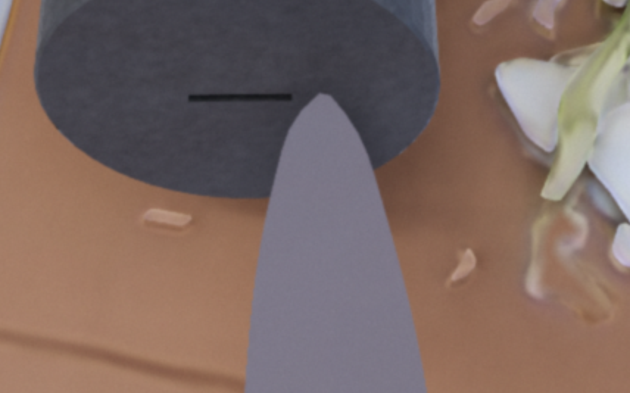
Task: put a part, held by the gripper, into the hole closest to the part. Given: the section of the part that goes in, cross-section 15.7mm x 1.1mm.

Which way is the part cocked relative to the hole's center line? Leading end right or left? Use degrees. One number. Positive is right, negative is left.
0
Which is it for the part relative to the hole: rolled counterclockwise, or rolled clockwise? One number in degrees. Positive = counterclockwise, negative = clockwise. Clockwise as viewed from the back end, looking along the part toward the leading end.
-1
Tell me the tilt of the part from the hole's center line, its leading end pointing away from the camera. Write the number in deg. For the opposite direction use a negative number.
21
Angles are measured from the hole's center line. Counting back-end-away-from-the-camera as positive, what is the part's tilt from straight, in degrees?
-21 degrees
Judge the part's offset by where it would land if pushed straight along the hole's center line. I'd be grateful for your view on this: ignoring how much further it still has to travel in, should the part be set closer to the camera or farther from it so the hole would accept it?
farther
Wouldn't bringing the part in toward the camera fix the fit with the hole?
No
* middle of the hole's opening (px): (239, 97)
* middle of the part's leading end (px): (323, 96)
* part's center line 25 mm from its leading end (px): (326, 199)
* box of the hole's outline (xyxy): [186, 93, 292, 101]
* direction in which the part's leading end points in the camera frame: [-0.04, -0.67, 0.74]
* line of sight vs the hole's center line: 55 deg
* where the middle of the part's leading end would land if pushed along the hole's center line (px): (322, 62)
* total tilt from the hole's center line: 21 deg
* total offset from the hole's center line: 16.0 mm
